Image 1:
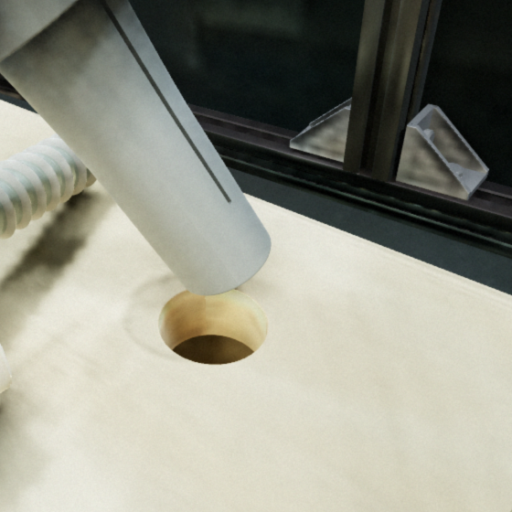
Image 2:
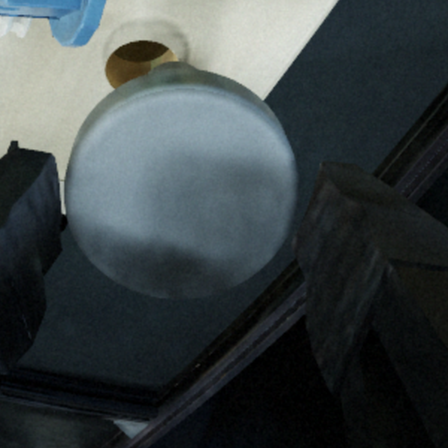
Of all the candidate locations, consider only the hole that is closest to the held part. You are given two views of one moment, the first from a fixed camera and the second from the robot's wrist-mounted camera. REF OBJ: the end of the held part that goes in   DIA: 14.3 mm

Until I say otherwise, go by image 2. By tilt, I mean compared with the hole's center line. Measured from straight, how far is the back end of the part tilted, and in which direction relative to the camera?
27°, toward the camera

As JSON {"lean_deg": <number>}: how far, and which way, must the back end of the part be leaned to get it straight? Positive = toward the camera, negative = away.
{"lean_deg": -27}

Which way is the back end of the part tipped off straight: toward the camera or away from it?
The back end is tipped toward the camera.

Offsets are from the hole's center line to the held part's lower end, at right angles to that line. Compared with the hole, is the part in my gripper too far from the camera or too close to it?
It's too far from the camera.

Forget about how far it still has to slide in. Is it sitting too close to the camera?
No

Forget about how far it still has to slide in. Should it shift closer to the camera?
Yes

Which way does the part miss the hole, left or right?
right
